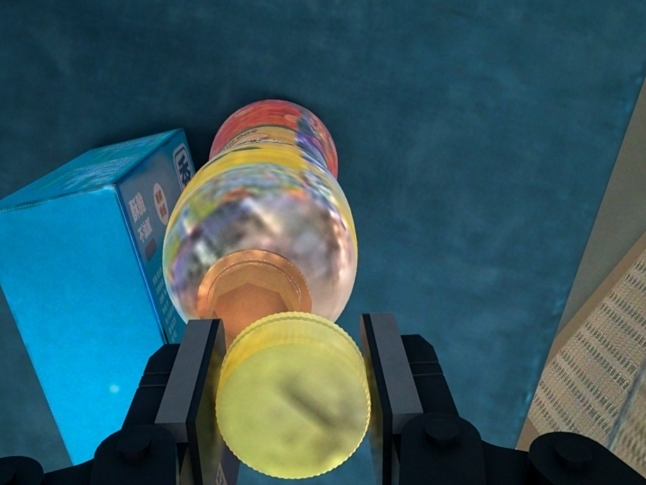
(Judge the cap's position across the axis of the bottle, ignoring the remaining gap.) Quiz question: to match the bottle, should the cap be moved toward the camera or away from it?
Away from it
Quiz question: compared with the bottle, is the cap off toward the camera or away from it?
Toward it
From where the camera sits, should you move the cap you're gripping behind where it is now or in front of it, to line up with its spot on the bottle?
Behind
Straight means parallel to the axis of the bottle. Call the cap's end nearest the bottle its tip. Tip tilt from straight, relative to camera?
3.0° away from the camera.
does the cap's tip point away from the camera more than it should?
yes
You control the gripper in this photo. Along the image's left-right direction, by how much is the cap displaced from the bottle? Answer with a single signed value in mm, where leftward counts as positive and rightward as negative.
-11.4 mm
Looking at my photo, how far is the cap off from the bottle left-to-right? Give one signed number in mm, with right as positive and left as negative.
+11.4 mm
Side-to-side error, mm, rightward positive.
11.4 mm
